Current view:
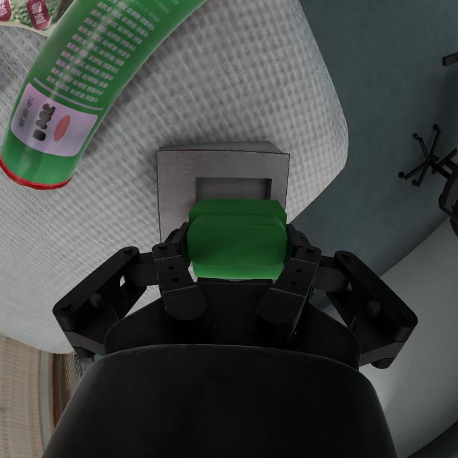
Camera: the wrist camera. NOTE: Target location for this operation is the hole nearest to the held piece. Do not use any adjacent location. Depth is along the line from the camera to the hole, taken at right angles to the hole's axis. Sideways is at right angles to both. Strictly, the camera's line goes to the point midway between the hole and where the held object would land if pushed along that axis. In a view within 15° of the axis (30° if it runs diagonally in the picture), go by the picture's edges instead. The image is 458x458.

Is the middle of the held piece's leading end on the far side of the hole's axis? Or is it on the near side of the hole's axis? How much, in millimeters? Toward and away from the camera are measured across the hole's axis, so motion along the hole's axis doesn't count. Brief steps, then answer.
Leading end at (238, 234), hole at (233, 213)
Gap along the axis ≈ 11.7 mm
Pushed straight in, it lands at (236, 229)
Its miss has a component of 15.9 px to the far side
Scale that way ≈ 1.11 px/mm
Offset = 15.9 / 1.11 = 14.3 mm
Final answer: far side, 14.3 mm

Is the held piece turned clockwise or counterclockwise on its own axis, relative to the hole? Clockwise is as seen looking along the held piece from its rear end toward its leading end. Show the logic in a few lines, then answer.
Across its leading end, its midline runs from (201, 233) to (275, 235)
Matched to the hole, that would run from (201, 232) to (275, 236)
So it's rolled about 2° counterclockwise
Final answer: counterclockwise

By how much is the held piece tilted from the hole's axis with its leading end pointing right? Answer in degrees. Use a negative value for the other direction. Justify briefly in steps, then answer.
Leading end at (238, 234)
50 mm back along its center line: (236, 265)
If it were straight, that would be at (251, 264)
The difference has a component of 13.7 px left
At about 1.65 px/mm, that's 13.7 / 1.65 = 8.3 mm
Its rear end leans asin(8.3 / 50) = 10° that way, so its leading end points right
Final answer: 10

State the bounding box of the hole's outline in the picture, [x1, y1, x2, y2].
[195, 177, 272, 246]

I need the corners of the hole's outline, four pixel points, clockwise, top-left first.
(195, 177), (272, 178), (266, 245), (196, 246)

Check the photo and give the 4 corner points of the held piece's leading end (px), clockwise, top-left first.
(199, 198), (278, 200), (273, 266), (202, 264)

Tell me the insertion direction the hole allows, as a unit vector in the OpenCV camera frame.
[-0.12, -0.35, 0.93]

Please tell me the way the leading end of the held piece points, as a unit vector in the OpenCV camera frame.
[0.06, -0.35, 0.93]
